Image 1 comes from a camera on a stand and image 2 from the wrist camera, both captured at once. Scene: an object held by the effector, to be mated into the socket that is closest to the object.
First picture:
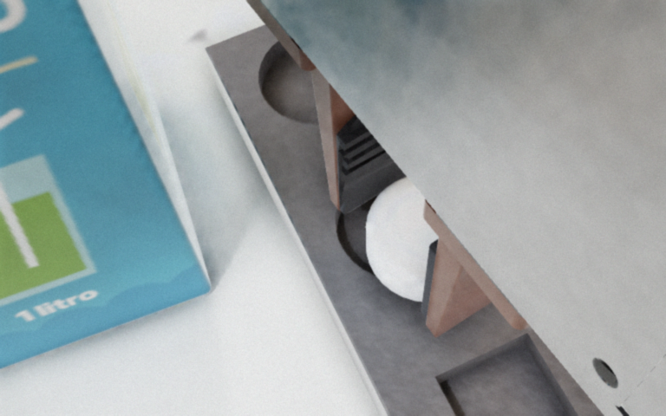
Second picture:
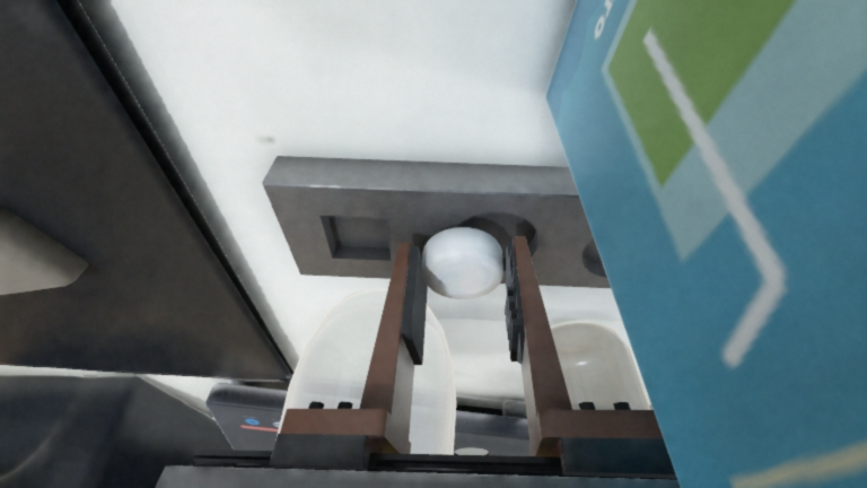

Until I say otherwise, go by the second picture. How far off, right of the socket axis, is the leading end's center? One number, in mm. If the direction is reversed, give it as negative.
-12
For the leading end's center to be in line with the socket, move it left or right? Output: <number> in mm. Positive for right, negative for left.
12
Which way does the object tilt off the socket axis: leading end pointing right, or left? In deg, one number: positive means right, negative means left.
0
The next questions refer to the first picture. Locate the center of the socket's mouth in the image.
(403,218)
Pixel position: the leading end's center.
(427,246)
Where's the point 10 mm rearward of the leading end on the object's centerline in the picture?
(429,228)
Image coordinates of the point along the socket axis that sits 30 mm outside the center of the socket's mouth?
(404,159)
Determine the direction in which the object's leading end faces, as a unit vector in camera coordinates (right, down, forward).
[0.06, 0.48, 0.88]
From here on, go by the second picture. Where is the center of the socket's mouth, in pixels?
(492,245)
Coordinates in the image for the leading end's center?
(462,254)
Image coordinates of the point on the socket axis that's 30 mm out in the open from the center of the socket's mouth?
(498,308)
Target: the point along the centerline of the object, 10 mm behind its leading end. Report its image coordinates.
(462,274)
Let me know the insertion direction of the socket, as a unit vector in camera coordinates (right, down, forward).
[0.04, -0.74, 0.67]
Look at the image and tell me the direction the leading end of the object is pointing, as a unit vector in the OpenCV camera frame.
[0.05, -0.74, 0.67]
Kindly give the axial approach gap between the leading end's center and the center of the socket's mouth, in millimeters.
5 mm
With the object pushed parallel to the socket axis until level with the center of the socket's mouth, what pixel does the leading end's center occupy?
(462,244)
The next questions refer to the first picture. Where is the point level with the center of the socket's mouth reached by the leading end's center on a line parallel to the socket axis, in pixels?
(426,255)
